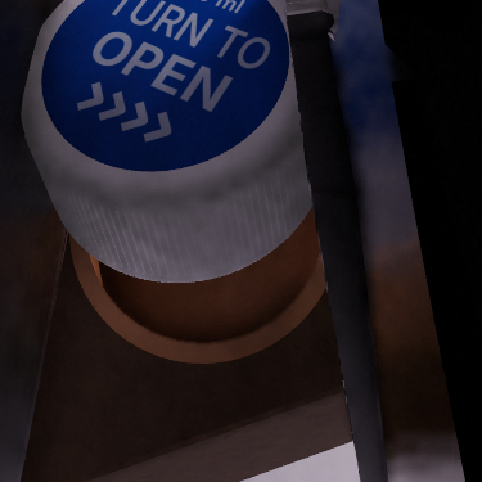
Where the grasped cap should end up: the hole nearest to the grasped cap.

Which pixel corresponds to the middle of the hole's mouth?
[203, 213]
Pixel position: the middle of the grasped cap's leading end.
[186, 143]
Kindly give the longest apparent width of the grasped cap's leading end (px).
285 px
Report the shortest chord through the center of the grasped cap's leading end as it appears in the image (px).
246 px
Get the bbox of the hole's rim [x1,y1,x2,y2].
[86, 105, 323, 342]
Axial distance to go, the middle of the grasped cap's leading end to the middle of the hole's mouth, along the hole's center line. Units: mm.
30 mm
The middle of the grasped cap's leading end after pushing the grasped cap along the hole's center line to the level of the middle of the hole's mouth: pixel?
[212, 249]
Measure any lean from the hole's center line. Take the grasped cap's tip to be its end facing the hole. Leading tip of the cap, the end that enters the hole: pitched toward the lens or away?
Toward the lens
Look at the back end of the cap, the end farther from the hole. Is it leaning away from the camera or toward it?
Away
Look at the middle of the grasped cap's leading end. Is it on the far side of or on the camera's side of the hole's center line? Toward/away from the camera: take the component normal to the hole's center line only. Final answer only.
camera's side
